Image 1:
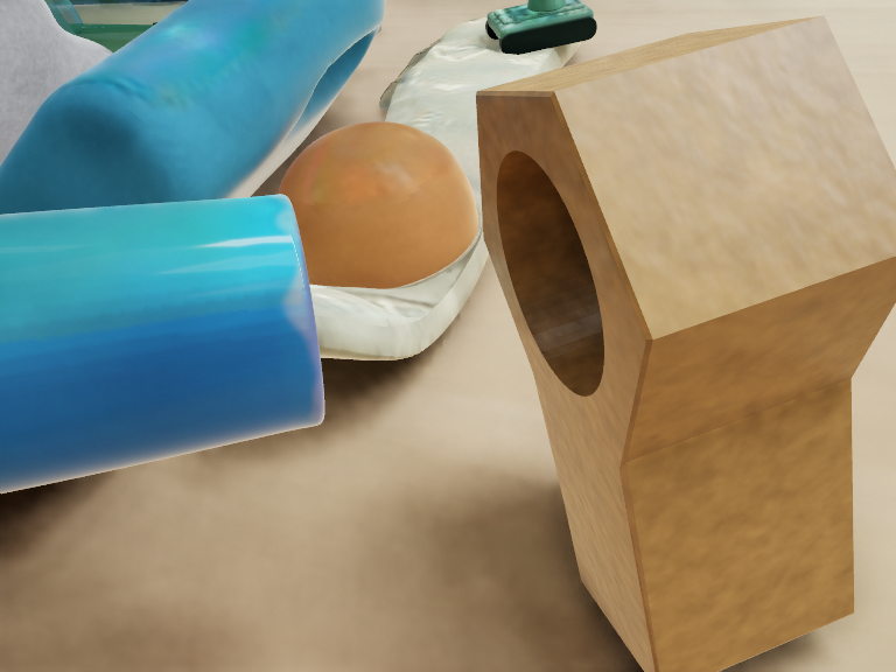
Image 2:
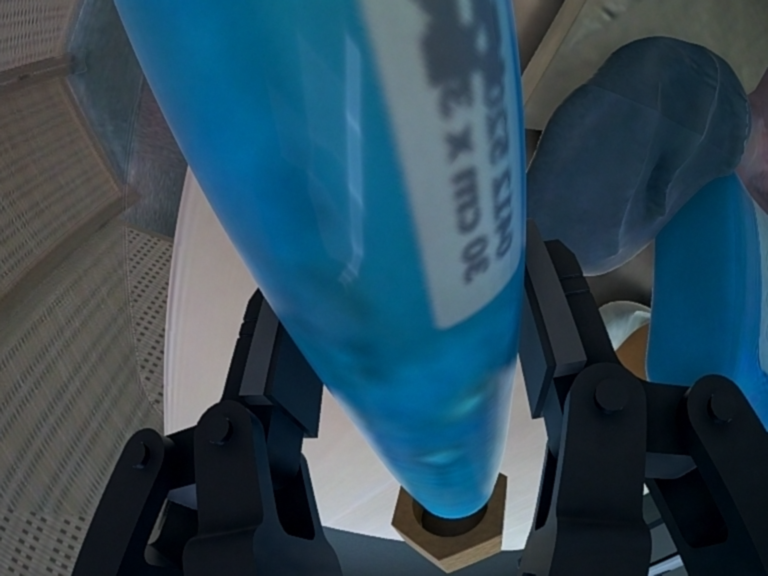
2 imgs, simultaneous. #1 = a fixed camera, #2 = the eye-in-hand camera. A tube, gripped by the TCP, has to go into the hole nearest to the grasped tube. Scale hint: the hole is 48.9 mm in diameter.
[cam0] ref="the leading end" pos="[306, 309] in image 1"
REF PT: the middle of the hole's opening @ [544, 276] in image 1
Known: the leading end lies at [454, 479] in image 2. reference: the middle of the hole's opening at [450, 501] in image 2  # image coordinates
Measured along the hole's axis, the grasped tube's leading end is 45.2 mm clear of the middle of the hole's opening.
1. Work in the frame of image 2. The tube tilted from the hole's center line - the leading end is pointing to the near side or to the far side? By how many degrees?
far side, 10.1°
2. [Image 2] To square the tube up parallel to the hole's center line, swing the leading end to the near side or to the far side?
near side
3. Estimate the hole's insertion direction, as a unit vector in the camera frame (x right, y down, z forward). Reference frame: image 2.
[0.24, 0.78, 0.58]
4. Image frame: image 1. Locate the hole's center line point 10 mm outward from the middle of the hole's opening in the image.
[496, 291]
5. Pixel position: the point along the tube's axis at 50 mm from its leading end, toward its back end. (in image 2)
[447, 452]
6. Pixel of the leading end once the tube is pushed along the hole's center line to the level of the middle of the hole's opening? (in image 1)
[528, 240]
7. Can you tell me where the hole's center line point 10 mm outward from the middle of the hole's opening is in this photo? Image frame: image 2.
[448, 496]
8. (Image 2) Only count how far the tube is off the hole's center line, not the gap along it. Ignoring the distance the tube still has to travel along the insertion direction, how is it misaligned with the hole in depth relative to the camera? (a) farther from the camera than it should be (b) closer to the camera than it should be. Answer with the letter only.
b
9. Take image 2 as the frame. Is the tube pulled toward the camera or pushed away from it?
pulled
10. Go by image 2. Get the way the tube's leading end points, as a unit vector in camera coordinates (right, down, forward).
[0.22, 0.67, 0.71]
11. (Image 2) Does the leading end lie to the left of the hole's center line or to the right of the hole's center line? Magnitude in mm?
right, 5.9 mm
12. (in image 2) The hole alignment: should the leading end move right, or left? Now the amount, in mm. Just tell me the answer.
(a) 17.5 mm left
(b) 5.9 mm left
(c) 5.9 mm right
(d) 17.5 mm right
b
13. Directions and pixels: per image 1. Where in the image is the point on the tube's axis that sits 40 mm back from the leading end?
[75, 343]
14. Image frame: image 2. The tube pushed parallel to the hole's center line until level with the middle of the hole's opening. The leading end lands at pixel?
[461, 506]
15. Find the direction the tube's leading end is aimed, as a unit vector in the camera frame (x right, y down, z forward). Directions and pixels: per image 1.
[0.96, -0.15, 0.24]
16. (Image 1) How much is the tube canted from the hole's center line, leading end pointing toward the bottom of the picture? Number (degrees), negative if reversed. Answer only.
9.1
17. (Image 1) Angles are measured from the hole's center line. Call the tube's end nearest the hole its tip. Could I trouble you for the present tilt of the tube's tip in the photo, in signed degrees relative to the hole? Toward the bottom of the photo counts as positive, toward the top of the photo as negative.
+9.1°
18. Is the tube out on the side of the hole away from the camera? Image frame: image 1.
Yes
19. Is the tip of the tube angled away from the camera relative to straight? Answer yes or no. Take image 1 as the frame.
yes
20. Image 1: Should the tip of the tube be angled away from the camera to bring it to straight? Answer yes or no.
no
